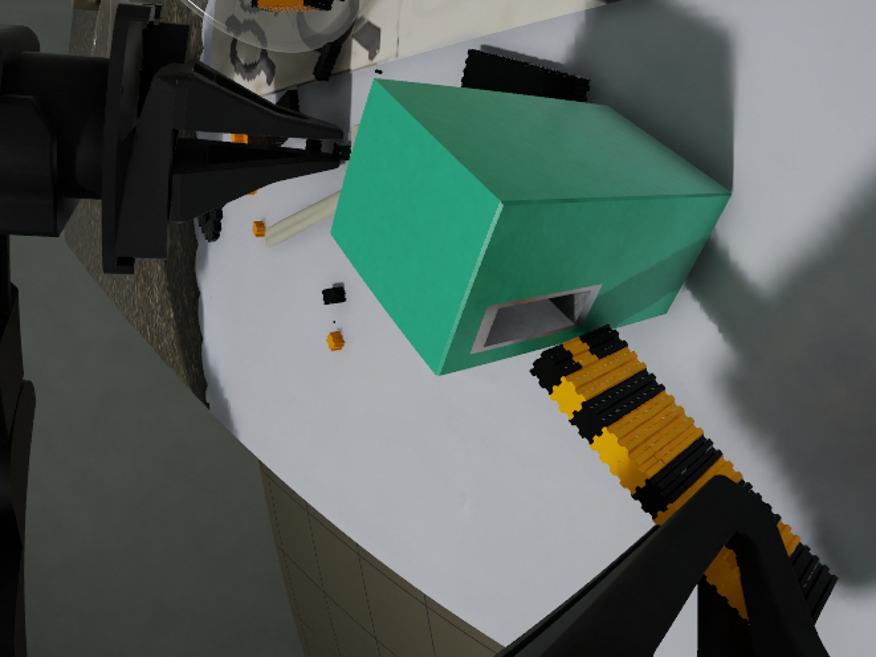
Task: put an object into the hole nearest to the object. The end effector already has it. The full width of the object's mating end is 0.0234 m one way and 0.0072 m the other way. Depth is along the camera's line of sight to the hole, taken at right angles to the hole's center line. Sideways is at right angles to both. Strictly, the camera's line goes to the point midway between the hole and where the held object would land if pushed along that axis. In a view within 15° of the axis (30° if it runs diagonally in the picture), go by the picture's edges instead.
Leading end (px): [569, 345]
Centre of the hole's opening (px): [539, 317]
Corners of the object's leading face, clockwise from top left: [543, 349], [608, 322], [592, 341], [526, 369]
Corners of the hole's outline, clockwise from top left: [498, 308], [591, 289], [574, 324], [482, 347]
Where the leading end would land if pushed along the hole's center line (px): [562, 338]
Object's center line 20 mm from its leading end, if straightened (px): [635, 407]
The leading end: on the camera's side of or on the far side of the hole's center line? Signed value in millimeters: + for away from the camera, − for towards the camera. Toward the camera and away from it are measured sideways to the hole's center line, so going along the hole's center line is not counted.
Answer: 13.5
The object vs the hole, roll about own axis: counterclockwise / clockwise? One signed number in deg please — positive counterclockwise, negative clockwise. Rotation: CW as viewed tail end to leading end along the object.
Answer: -1
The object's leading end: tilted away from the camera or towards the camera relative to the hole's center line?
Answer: Towards
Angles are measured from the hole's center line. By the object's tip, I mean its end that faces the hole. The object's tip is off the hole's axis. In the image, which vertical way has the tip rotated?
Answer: Up
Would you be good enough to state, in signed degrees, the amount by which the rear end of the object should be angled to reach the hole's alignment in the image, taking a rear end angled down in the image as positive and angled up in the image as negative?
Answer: -7°
